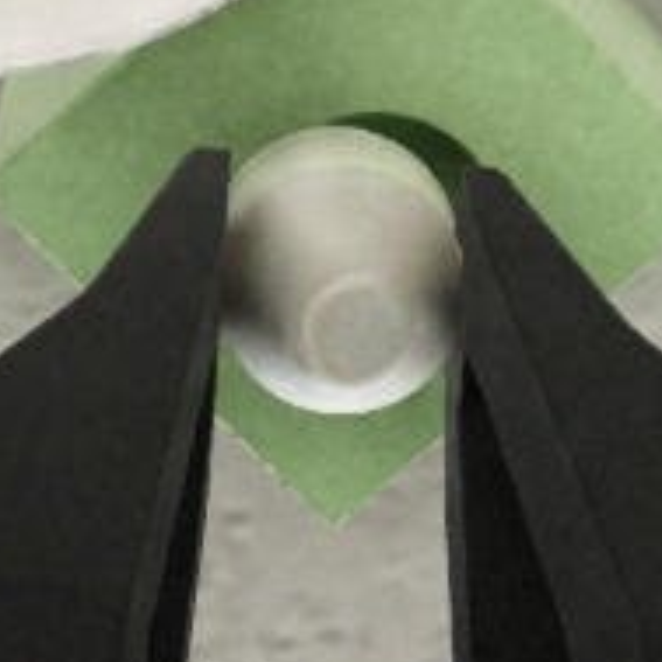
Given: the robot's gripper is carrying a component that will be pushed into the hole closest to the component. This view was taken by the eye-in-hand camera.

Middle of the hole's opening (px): (374, 230)
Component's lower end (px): (334, 247)
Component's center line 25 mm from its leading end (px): (345, 323)
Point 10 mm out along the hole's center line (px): (380, 284)
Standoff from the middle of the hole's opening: 3.7 mm
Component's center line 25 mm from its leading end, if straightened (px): (343, 400)
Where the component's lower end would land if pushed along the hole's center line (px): (333, 227)
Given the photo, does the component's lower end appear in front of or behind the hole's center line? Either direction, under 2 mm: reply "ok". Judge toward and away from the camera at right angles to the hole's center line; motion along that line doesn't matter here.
ok
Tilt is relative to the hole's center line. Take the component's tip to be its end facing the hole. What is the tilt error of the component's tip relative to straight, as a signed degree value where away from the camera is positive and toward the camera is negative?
+13°
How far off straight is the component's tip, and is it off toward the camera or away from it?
13°, away from the camera
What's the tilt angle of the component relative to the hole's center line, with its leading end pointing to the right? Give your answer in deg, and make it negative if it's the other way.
-1
